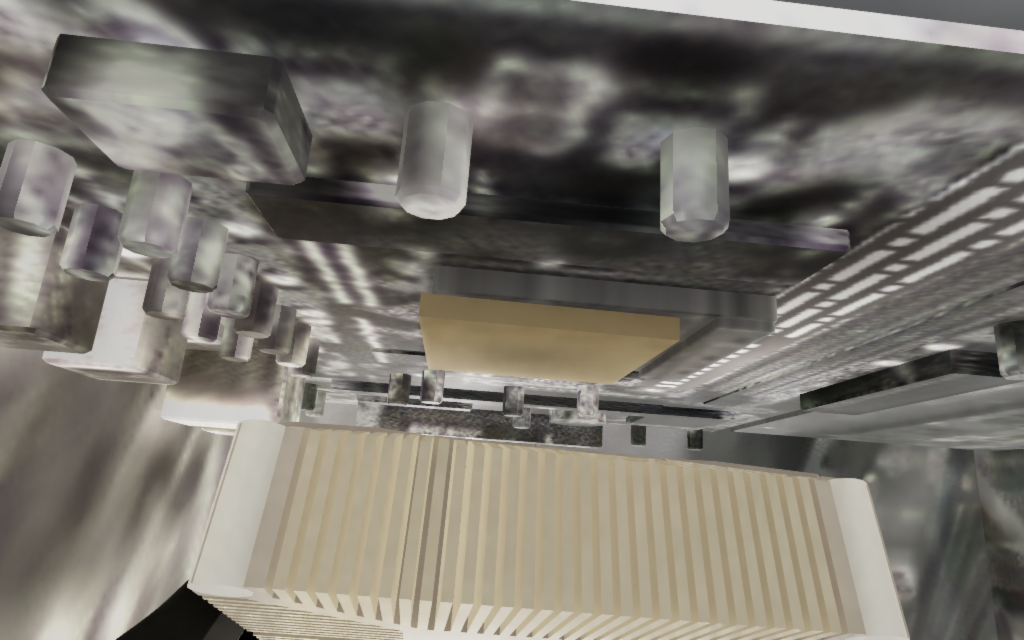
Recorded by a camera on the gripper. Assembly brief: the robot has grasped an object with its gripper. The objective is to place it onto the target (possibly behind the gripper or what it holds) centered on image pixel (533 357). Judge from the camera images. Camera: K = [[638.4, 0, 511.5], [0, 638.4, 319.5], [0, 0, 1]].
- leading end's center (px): [525, 480]
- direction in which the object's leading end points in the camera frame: [0.05, -0.83, 0.56]
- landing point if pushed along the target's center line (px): [533, 356]
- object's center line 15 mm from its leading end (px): [522, 573]
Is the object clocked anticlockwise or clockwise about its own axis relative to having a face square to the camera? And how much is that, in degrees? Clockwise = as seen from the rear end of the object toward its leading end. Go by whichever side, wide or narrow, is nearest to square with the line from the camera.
clockwise, 8 degrees
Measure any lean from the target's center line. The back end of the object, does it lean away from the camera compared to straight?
No
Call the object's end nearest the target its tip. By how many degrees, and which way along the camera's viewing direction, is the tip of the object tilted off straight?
18° away from the camera
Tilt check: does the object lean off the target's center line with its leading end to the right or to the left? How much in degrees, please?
left, 1 degree
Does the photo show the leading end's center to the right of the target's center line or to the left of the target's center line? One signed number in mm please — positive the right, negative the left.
0
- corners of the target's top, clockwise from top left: [417, 315], [682, 339], [613, 385], [425, 369]
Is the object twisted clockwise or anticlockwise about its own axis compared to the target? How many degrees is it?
clockwise, 1 degree
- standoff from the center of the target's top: 22 mm
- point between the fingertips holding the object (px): [514, 530]
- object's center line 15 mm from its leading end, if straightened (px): [520, 575]
